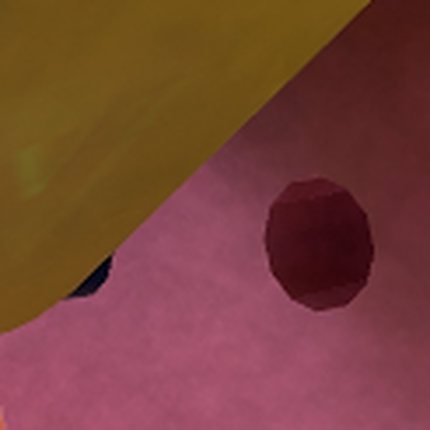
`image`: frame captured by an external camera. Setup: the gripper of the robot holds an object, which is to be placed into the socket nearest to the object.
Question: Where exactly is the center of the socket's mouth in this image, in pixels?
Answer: [317, 244]
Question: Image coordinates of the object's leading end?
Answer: [81, 247]
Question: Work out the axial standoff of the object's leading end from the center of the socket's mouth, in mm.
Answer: 24.2 mm
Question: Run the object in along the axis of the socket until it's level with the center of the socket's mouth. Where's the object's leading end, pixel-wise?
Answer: [298, 206]
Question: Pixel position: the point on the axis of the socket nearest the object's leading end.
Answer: [102, 291]
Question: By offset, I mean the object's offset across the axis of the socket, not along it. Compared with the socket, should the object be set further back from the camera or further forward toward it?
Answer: Further forward
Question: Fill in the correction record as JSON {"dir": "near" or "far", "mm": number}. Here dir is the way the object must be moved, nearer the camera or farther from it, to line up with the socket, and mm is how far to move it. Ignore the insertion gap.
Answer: {"dir": "near", "mm": 1.1}
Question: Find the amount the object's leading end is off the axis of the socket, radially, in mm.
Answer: 3.4 mm
